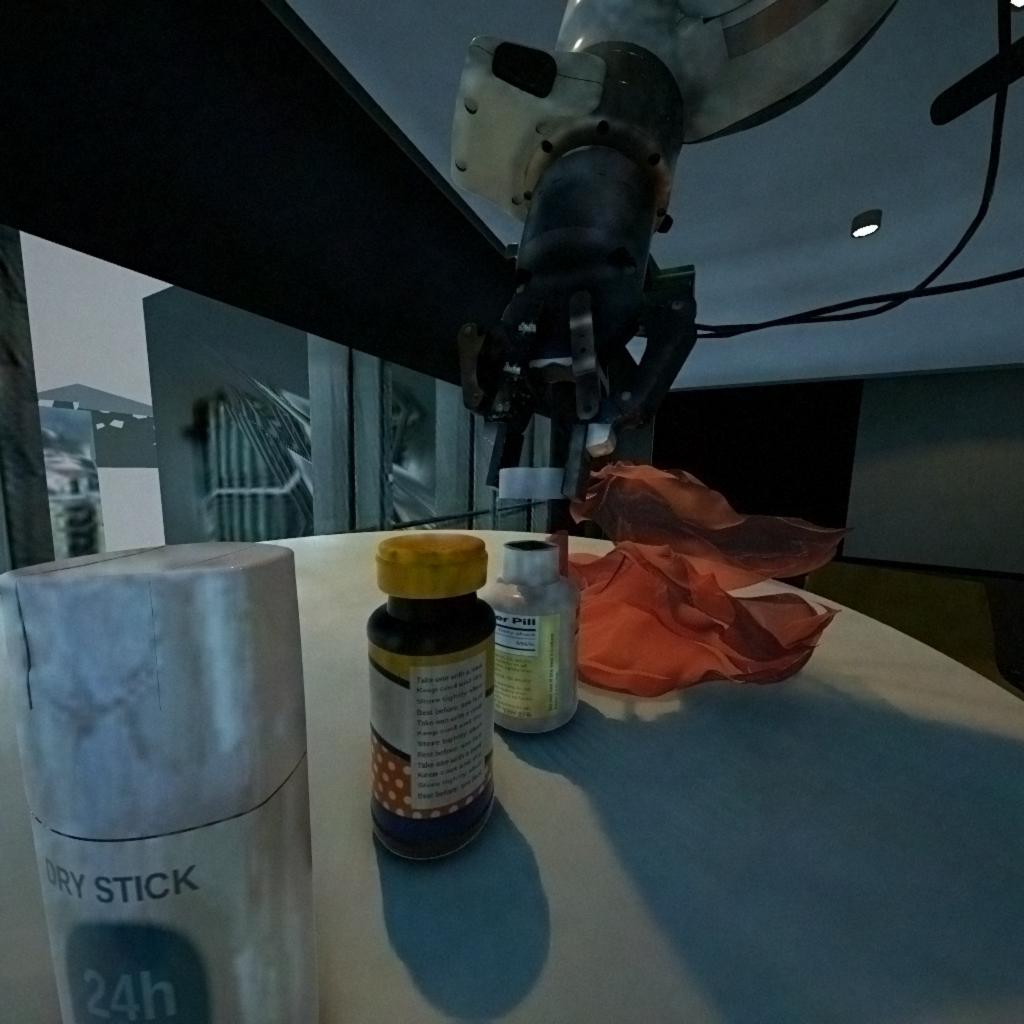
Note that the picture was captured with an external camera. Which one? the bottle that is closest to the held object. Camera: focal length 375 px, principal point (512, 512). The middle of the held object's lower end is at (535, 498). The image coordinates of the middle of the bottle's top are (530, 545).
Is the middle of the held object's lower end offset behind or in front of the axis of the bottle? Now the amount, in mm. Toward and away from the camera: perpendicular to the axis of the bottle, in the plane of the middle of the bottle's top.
Unclear from this view: probably between 3.0 mm in front and 9.0 mm behind. I'd look again from closer, or from another side.
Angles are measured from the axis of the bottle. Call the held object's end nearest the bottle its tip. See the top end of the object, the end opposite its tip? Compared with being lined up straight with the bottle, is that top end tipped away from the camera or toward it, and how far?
Away from the camera, 4 degrees.
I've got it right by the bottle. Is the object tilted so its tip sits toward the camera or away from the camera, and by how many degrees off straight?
Tip toward the camera, 4°
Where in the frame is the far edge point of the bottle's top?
(531, 540)
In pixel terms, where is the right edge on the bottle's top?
(559, 546)
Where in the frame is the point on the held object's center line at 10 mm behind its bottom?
(535, 480)
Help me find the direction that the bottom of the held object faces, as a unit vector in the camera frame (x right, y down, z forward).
[-0.01, 1.00, 0.04]
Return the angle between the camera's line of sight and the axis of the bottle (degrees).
79°
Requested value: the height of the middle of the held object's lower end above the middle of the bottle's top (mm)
25.8 mm
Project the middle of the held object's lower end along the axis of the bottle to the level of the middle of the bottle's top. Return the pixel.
(534, 545)
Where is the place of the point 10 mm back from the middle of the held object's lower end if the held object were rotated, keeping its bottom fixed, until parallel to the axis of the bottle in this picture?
(535, 480)
